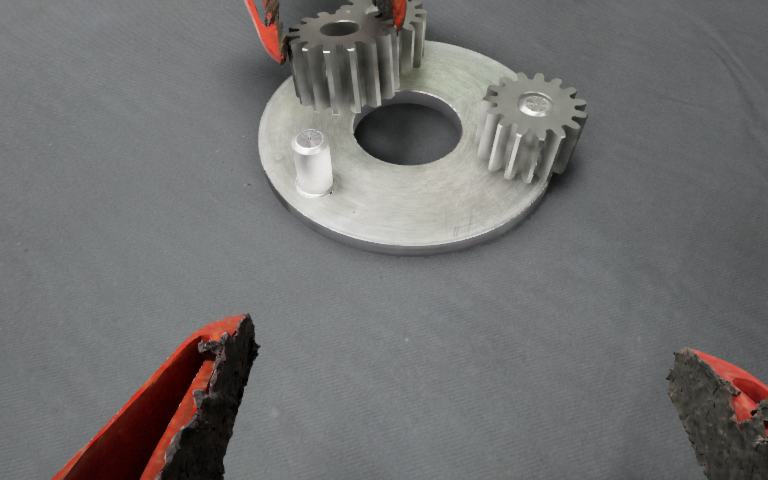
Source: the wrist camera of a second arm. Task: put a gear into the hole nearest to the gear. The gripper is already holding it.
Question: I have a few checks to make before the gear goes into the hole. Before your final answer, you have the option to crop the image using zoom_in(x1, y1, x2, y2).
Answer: zoom_in(160, 0, 520, 360)
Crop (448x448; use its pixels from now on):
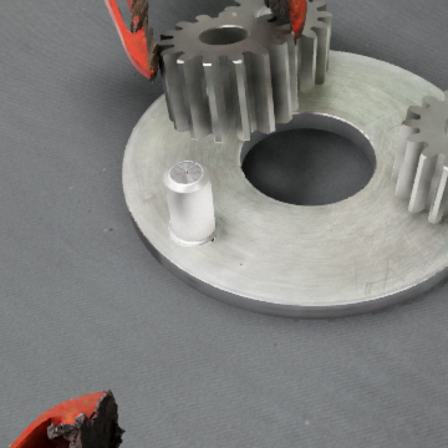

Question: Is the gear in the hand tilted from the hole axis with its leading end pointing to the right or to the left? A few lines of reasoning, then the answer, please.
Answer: Leading end at [233, 111]
20 mm back along its center line: [226, 51]
If it were straight, that would be at [230, 58]
The difference has a component of 5.0 px to the left
At about 3.23 px/mm, that's 5.0 / 3.23 = 1.5 mm
Its top leans asin(1.5 / 20) = 4° that way, so its leading end points to the right
Answer: Right

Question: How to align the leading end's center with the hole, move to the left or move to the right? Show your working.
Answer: Leading end at [233, 111], hole at [307, 156]
Gap along the axis ≈ 27.2 mm
Pushed straight in, it lands at [237, 172]
Its miss has a component of 70.4 px to the left
Scale that way ≈ 2.72 px/mm
Offset = 70.4 / 2.72 = 25.9 mm
Answer: Right

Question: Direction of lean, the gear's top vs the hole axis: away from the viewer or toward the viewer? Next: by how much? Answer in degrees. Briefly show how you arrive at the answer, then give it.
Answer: If it were straight, the gear would be seen about 52° from end-on
It's seen about 64° from end-on
Its top leans 64 - 52 = 12° away from the viewer, so its leading end points toward the viewer
Answer: 12° away

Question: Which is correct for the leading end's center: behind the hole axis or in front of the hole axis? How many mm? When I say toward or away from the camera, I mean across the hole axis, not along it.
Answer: 8.7 mm in front

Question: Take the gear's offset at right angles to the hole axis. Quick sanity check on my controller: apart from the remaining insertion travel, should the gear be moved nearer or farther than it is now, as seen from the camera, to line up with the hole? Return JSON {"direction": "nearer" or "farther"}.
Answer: {"direction": "farther"}

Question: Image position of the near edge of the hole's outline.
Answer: [310, 205]

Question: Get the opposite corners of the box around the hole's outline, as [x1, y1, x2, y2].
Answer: [240, 112, 376, 204]

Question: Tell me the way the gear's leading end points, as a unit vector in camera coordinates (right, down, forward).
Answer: [0.07, 0.74, 0.67]
